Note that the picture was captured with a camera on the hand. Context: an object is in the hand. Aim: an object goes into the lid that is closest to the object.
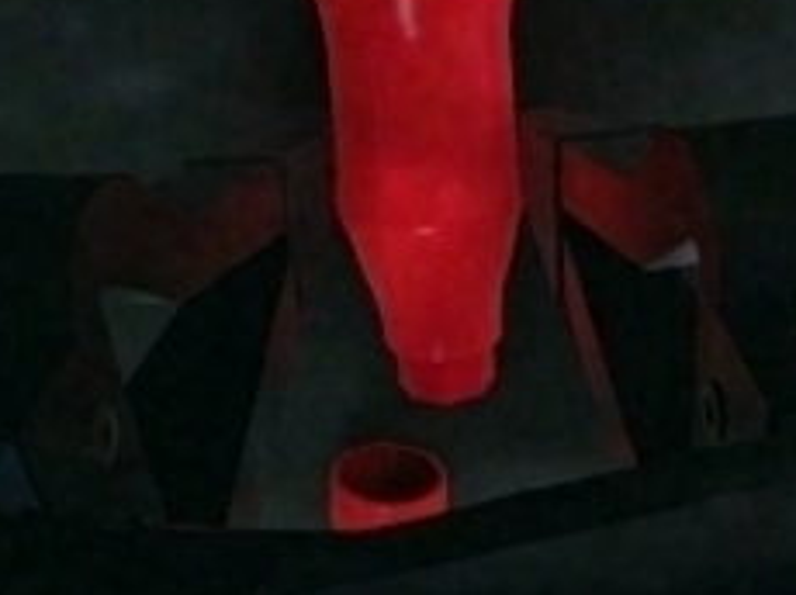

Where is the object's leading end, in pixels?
(447, 379)
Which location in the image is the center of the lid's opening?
(389, 473)
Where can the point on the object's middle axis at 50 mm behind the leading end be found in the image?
(422, 96)
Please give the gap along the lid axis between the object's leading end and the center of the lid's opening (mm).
20.6 mm
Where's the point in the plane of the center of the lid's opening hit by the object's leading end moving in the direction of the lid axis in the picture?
(440, 474)
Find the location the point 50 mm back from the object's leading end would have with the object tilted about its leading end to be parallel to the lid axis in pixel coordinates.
(468, 95)
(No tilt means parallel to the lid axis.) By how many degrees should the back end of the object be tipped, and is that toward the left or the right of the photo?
8°, toward the right.
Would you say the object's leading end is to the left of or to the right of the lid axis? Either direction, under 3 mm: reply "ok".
right
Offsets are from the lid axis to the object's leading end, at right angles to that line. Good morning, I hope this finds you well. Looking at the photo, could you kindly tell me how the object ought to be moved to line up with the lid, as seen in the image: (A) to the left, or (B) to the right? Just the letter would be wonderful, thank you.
A
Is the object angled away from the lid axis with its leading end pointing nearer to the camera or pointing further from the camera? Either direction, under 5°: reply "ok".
ok
